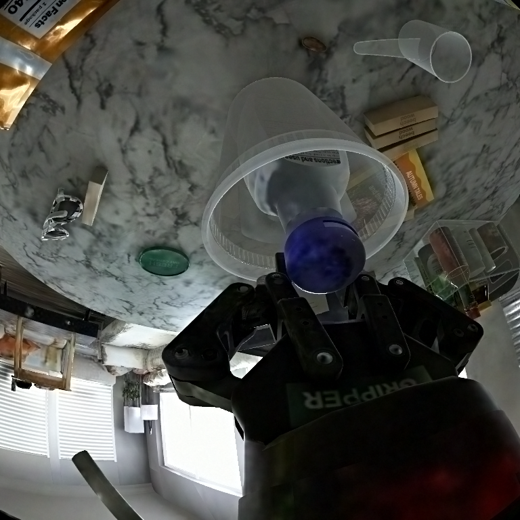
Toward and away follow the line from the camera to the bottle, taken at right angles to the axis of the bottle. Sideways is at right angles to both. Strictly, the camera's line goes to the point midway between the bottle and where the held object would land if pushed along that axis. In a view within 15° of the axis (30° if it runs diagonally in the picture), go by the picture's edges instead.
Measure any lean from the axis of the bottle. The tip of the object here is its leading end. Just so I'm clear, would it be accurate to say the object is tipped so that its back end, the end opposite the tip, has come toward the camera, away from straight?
Yes
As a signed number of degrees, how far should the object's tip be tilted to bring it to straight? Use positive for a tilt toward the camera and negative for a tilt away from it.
+19°
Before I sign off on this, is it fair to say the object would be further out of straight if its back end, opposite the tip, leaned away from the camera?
No
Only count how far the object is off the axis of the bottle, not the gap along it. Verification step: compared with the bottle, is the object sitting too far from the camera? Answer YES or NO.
YES
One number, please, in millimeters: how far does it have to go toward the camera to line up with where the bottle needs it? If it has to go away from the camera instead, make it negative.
+9.0 mm
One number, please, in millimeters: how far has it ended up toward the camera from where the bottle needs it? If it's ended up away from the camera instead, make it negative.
-9.0 mm
